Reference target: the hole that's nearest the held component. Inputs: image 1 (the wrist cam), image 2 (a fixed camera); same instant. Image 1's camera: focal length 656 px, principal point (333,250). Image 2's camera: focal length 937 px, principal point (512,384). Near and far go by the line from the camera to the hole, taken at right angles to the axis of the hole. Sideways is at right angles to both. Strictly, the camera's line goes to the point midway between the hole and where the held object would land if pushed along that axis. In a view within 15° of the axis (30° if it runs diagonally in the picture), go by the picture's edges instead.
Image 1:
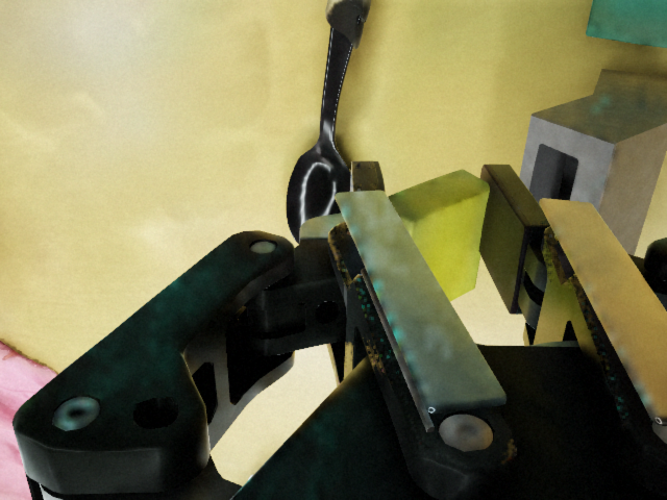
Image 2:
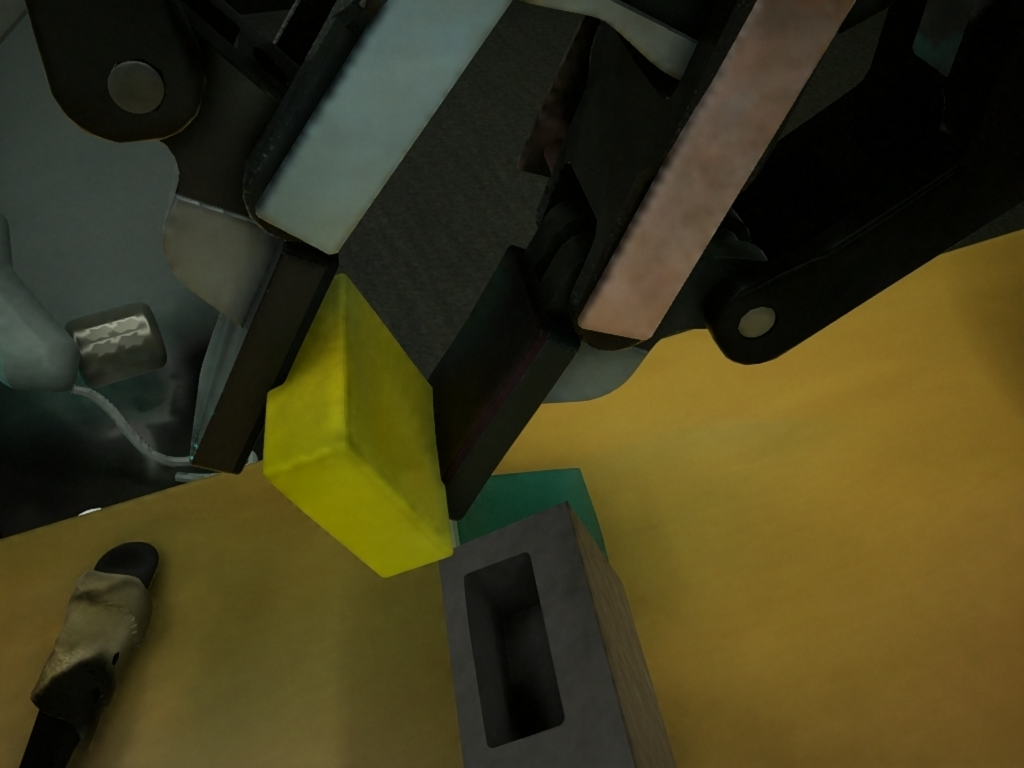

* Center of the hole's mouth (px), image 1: (547,203)
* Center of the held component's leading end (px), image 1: (469,229)
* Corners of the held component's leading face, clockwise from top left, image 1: (461,166), (497,184), (477,288), (446,267)
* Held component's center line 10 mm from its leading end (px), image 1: (443,241)
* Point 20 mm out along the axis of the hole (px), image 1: (504,222)
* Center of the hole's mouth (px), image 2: (509,643)
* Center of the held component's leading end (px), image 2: (413,483)
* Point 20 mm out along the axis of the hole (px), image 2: (457,587)
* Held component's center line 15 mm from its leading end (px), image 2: (361,425)
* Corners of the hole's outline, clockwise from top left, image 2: (461,576), (528,548), (566,722), (486,752)
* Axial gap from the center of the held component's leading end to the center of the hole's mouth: 39.9 mm
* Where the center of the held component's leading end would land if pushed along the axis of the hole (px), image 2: (520,608)
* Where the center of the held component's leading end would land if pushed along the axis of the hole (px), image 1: (559,190)

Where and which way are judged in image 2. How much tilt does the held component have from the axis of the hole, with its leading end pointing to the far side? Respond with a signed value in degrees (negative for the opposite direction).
+2

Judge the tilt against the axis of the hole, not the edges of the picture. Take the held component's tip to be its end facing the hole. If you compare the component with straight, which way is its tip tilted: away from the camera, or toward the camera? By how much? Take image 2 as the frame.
Away from the camera, 2 degrees

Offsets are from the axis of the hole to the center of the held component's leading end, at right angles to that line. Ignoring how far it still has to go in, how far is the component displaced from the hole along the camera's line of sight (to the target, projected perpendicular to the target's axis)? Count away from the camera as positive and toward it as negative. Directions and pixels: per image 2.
+3.7 mm

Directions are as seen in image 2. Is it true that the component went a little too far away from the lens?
Yes

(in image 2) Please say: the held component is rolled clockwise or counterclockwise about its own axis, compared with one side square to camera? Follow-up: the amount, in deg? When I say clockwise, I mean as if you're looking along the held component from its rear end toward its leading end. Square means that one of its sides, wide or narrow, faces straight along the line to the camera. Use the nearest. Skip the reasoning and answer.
Clockwise, 28°

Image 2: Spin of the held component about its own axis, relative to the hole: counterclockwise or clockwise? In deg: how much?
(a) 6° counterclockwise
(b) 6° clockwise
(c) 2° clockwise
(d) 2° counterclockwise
c

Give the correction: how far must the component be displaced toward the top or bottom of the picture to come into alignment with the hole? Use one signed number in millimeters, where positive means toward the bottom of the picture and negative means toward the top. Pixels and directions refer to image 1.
+2.1 mm
